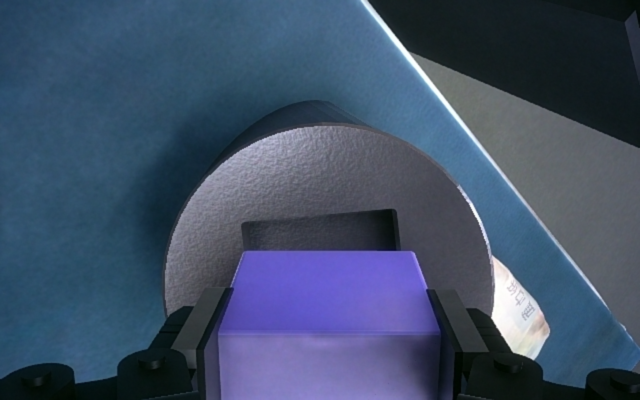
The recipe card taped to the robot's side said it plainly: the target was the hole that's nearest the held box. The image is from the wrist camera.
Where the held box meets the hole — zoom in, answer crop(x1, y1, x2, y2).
crop(180, 100, 480, 400)
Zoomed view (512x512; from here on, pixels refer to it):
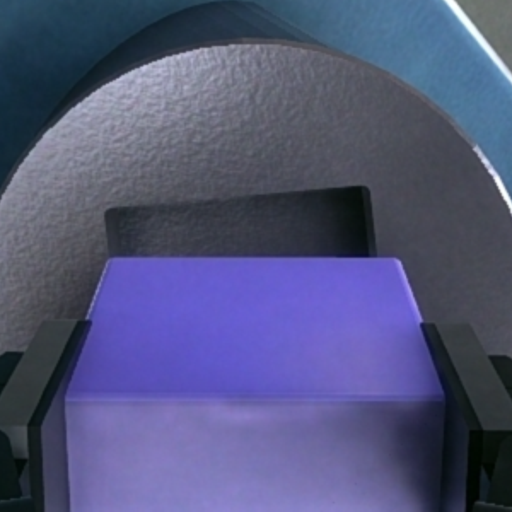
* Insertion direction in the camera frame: [0.02, -0.11, 0.99]
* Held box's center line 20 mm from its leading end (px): (258, 445)
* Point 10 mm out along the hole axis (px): (251, 338)
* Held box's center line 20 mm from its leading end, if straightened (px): (257, 426)

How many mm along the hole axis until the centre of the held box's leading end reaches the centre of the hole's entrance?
Can't tell exactly when looking along the axis: about 6 to 28 mm. A side view would settle it.

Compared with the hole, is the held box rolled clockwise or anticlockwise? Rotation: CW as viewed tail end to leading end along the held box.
Clockwise

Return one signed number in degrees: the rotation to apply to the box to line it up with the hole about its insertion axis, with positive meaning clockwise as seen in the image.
-5.2
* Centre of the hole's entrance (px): (251, 325)
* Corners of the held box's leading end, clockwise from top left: (106, 255), (406, 253), (397, 508), (119, 509)
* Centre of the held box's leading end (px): (257, 386)

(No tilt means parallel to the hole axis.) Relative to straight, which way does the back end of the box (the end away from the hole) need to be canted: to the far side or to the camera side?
Camera side

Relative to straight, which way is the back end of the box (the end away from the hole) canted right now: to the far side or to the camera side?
Far side
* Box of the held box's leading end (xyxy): [106, 253, 406, 509]
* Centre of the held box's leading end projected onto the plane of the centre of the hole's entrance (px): (257, 352)

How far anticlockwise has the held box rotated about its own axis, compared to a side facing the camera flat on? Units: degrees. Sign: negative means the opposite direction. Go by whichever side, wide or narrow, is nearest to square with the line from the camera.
-0.1
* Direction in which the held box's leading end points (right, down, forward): [0.01, -0.28, 0.96]
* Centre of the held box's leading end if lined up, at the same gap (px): (251, 356)

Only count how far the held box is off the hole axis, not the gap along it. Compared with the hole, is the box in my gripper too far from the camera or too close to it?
It's too far from the camera.

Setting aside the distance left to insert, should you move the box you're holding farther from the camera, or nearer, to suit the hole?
Nearer
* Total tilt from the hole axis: 9.6°
